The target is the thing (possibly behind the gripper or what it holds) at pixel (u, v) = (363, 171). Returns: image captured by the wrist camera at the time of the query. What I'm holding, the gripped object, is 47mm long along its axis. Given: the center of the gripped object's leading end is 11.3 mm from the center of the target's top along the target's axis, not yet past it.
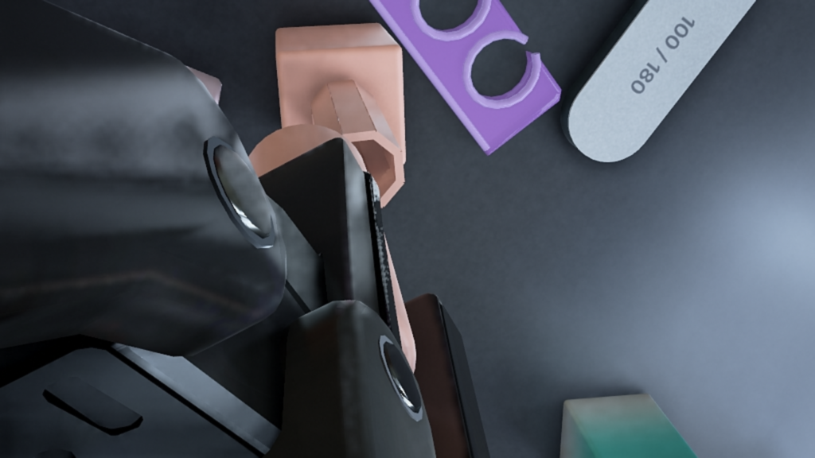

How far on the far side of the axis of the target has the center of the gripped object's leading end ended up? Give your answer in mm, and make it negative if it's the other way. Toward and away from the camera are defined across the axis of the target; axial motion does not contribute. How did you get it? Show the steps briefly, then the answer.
Leading end at (305, 183), target at (363, 171)
Gap along the axis ≈ 11.3 mm
Pushed straight on, it lands at (302, 161)
Its miss has a component of 22.8 px nearer to the camera
Scale that way ≈ 6.11 px/mm
Offset = 22.8 / 6.11 = 3.7 mm
=> -3.7
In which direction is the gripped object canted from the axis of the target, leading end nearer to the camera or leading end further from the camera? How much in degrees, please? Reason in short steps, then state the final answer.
If it were straight, the gripped object would be seen about 17° from end-on
It's seen about 23° from end-on
Its back end leans 23 - 17 = 6° further from the camera, so its leading end points nearer to the camera
=> 6° nearer
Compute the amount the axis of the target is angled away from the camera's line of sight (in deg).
17
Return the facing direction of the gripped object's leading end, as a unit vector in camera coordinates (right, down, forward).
[-0.16, -0.43, 0.89]
